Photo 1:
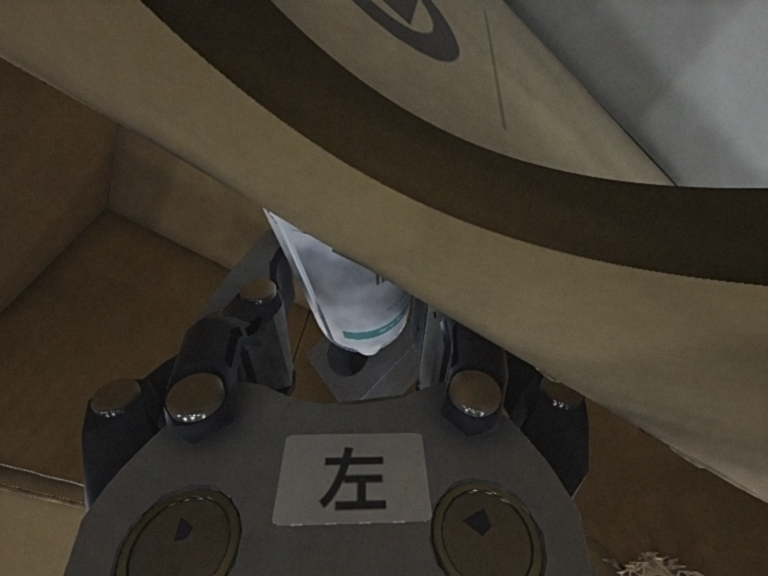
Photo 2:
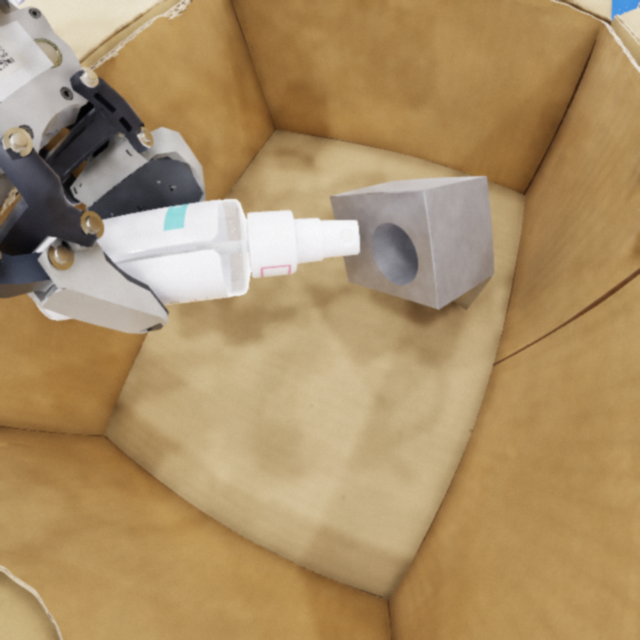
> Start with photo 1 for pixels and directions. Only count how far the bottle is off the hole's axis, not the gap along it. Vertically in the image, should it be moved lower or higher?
Lower
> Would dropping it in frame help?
Yes
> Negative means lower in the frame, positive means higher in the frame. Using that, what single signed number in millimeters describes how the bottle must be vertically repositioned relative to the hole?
-9.7 mm
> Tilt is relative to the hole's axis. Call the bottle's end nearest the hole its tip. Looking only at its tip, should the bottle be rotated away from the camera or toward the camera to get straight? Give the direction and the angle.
Toward the camera, 19°
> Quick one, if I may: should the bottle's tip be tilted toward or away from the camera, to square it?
Toward
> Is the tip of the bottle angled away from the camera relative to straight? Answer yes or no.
yes
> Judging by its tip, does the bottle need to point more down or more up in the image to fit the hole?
up
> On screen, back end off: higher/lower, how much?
Higher, 13°
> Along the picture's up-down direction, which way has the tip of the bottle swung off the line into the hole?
Downward
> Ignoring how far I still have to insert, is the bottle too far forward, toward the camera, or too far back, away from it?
It's too far forward.
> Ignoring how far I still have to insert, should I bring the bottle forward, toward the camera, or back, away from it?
I should bring it back.
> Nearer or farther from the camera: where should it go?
farther
